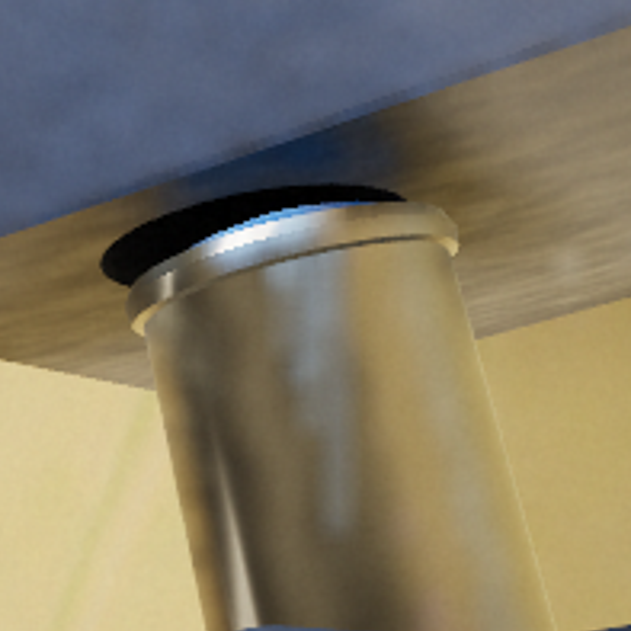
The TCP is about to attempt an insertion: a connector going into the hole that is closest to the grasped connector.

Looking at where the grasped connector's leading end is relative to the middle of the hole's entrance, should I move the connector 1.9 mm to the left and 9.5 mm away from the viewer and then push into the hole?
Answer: No. Swing the connector's rear end 3.4 deg to the left and 4.1 deg toward the viewer, pivoting on its leading end. Then make that move, and slide it straight in.
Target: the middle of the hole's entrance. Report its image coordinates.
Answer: [258, 242]
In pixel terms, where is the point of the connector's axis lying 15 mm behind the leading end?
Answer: [334, 437]
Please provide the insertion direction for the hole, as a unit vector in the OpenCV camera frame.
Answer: [-0.19, -0.90, 0.38]
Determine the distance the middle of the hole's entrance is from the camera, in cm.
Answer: 10.4 cm
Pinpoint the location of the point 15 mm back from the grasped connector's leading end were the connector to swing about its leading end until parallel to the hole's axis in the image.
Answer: [320, 439]
